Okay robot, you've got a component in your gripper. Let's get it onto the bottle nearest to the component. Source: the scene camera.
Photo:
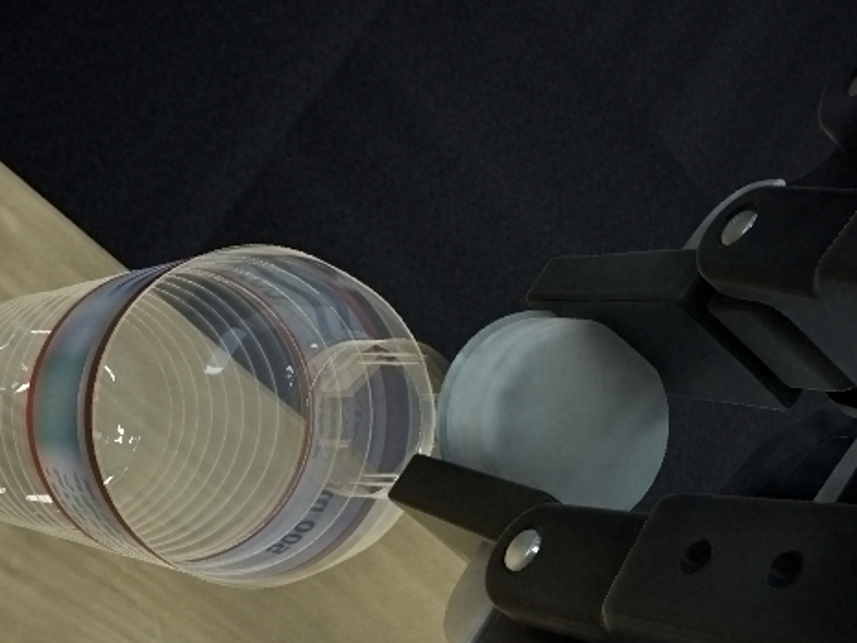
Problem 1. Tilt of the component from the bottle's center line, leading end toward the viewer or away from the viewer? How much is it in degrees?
away, 12 degrees
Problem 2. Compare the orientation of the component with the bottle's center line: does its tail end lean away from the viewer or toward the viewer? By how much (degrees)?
toward, 12 degrees
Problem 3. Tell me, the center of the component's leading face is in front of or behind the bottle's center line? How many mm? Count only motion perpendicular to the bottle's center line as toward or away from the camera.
in front, 0.5 mm
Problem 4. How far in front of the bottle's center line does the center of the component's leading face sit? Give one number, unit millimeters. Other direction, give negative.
0.5
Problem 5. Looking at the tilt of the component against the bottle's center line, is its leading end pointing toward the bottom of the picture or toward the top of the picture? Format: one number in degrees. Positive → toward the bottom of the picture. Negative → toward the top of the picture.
-4
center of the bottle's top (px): (403, 419)
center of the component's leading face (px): (536, 420)
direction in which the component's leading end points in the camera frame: [-0.40, -0.06, 0.91]
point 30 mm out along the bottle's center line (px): (524, 422)
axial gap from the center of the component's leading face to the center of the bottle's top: 33.2 mm
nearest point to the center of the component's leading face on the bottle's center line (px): (539, 422)
